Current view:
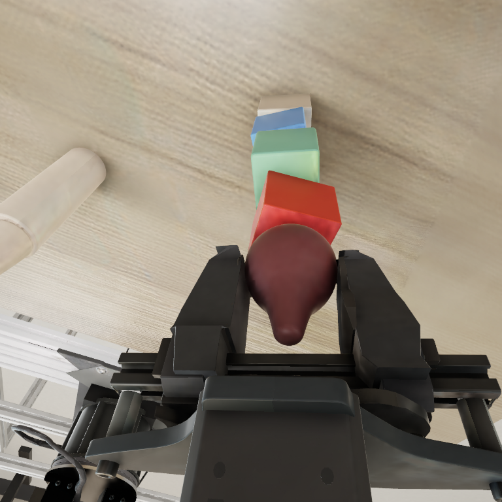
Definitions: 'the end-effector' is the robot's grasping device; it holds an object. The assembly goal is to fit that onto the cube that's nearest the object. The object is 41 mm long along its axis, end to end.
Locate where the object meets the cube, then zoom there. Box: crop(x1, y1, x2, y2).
crop(180, 160, 400, 380)
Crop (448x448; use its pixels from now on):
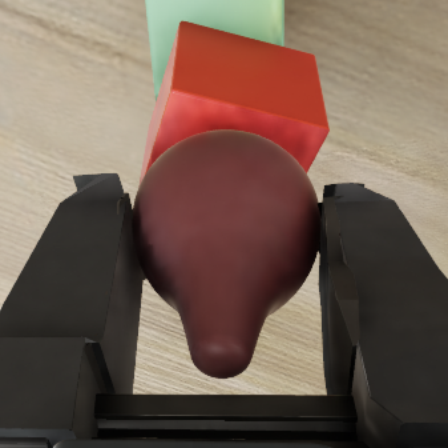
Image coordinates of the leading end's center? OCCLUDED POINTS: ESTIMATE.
(226, 195)
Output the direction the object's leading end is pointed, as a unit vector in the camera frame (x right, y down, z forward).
[0.11, -0.56, 0.82]
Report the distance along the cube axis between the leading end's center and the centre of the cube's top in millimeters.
6.8 mm
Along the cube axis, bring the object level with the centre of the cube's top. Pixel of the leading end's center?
(226, 173)
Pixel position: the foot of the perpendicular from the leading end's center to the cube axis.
(226, 194)
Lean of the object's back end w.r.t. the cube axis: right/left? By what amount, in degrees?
left, 1°
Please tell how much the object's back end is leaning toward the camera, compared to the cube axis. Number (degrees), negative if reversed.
+3
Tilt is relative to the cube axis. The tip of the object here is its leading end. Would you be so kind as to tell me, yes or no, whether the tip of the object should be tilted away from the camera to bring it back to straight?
No
